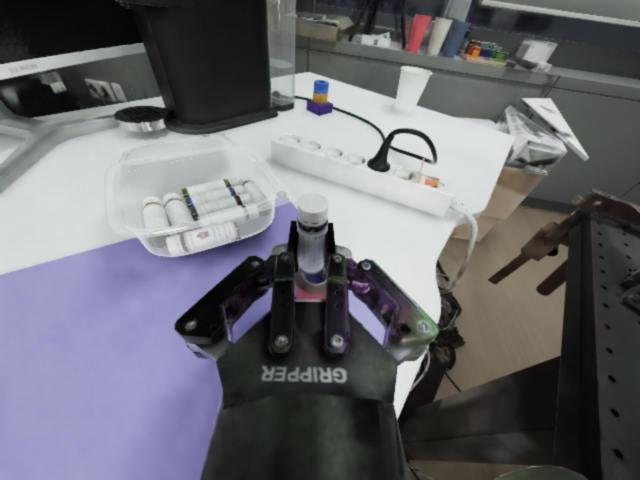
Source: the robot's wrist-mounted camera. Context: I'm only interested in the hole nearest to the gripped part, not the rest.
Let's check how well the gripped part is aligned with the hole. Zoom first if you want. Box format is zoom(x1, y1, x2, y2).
zoom(230, 180, 390, 340)
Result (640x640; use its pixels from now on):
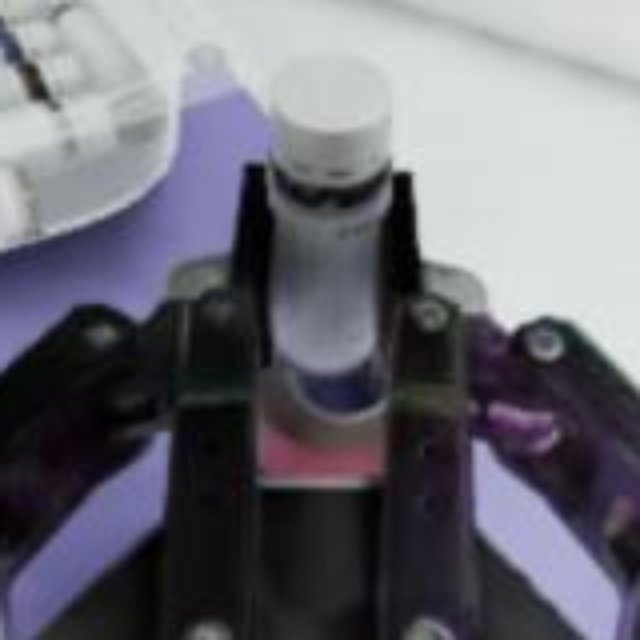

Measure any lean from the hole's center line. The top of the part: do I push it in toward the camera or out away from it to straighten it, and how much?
Out away from the camera, 3.3 degrees

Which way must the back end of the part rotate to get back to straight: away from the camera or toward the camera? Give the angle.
Away from the camera, 3.3°

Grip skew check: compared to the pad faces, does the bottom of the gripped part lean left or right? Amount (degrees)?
right, 0.1°

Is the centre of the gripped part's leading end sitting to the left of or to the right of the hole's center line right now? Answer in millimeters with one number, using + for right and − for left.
-5.9

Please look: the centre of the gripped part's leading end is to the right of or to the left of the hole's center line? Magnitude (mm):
left, 5.9 mm

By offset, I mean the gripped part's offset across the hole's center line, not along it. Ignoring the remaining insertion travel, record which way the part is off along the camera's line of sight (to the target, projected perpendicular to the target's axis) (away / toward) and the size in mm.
Toward, 11.6 mm

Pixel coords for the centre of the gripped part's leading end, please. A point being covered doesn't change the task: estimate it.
[325, 341]

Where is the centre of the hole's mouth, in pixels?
[345, 370]

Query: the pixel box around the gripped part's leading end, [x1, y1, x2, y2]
[275, 301, 374, 383]

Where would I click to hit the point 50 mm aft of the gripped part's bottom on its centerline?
[329, 195]

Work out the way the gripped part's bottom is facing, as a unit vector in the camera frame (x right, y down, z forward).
[-0.04, 0.64, 0.76]

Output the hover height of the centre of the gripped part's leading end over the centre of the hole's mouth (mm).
27.0 mm

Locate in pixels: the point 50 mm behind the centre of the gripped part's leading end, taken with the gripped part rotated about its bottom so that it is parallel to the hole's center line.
[344, 187]

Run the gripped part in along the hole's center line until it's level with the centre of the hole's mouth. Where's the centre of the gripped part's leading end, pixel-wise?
[317, 404]
